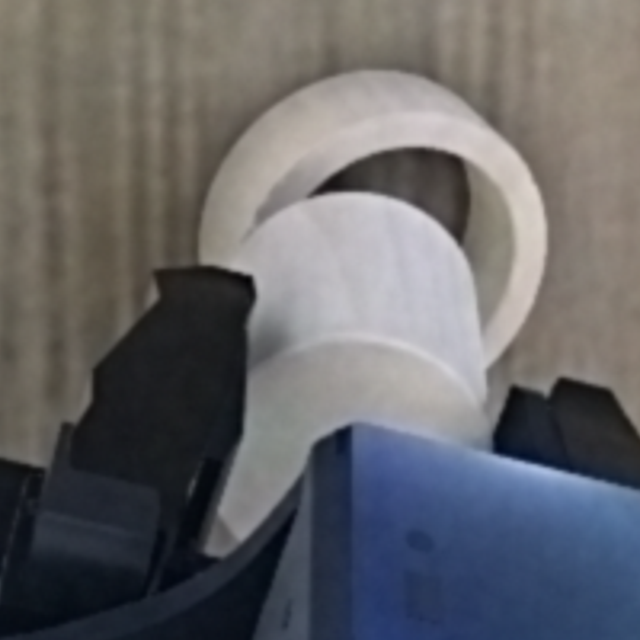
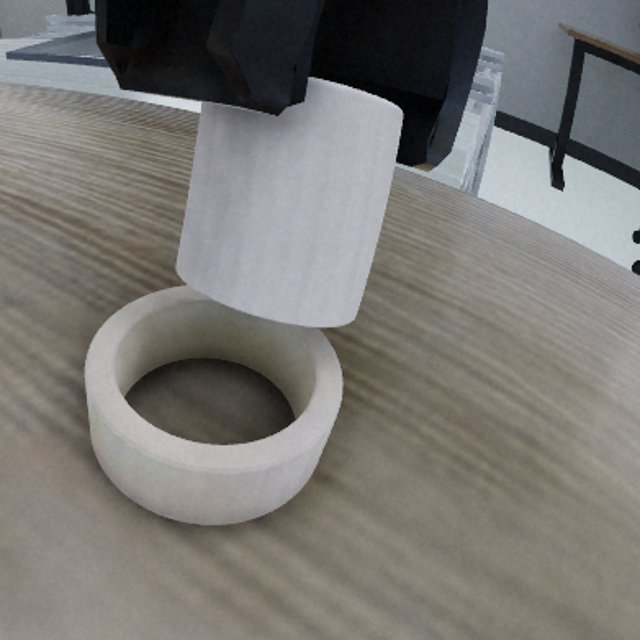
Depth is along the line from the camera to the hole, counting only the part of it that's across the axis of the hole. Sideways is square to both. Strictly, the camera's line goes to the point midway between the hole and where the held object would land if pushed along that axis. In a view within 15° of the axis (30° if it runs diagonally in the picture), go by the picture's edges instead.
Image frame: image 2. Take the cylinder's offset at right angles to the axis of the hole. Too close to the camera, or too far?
Too far.
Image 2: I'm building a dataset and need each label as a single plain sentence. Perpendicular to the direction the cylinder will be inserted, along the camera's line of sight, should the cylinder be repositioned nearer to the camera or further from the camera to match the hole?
It should be repositioned nearer to the camera.
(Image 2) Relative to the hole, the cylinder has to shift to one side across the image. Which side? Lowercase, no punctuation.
left
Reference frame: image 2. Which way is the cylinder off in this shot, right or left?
It's off to the right.
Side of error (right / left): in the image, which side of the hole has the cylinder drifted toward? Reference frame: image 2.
Right
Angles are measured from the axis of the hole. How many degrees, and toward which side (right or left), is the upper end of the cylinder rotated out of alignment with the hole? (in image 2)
6.4° to the right
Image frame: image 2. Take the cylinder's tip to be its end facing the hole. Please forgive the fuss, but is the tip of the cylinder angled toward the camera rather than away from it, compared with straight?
Yes
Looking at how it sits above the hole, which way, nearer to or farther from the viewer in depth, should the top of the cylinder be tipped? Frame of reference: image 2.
Toward the viewer
